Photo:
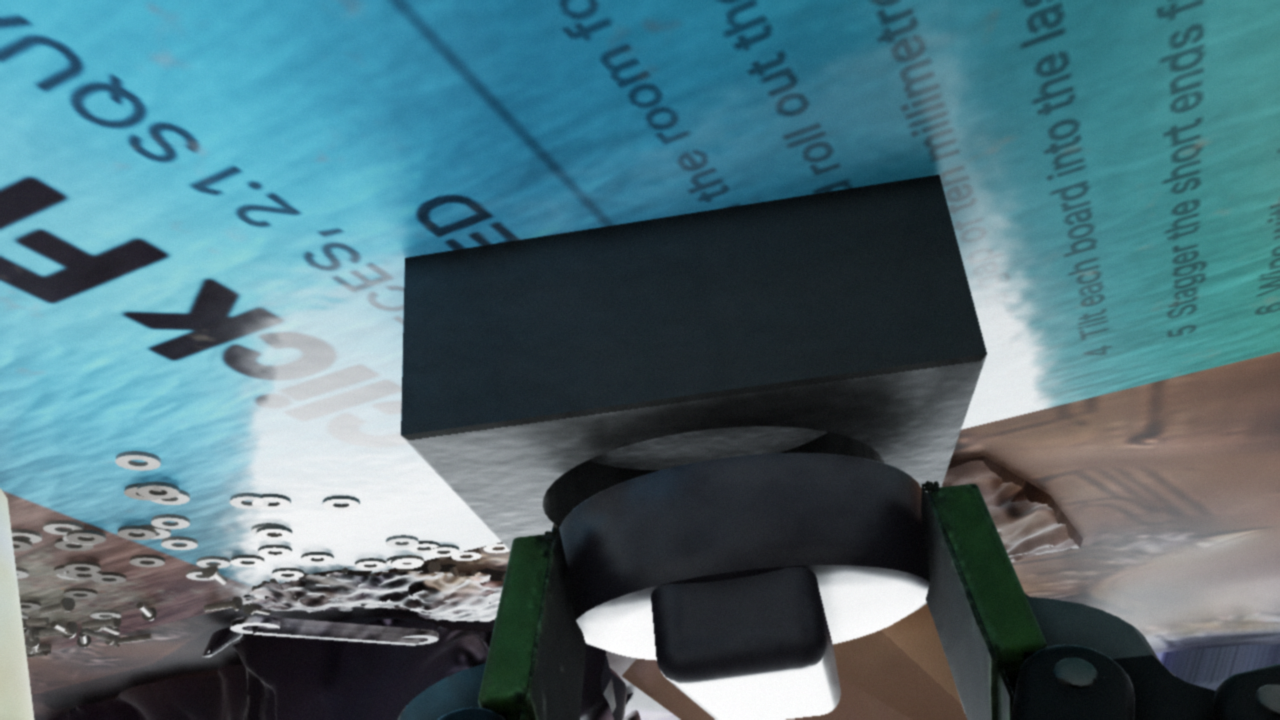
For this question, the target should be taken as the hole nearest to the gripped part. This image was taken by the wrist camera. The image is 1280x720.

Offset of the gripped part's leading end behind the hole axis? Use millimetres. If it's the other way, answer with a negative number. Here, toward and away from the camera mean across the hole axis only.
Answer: -10.6

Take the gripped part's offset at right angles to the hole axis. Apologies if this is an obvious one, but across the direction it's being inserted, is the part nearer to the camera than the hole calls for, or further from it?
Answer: nearer

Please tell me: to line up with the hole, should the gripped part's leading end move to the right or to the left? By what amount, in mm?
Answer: Left, 3.9 mm

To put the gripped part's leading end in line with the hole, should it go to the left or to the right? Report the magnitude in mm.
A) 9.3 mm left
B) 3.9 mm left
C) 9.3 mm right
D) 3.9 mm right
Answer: B
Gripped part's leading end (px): [738, 520]
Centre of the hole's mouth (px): [713, 495]
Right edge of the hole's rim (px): [884, 474]
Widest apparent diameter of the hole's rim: 343 px
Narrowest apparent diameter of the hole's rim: 115 px
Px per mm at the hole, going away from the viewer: 1.8
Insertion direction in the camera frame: [-0.08, -0.89, 0.45]
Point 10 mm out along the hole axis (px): [719, 547]
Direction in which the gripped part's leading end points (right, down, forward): [-0.08, -0.89, 0.45]
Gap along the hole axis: 8.7 mm
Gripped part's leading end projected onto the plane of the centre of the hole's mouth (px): [732, 472]
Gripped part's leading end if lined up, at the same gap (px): [719, 540]
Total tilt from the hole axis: 0°
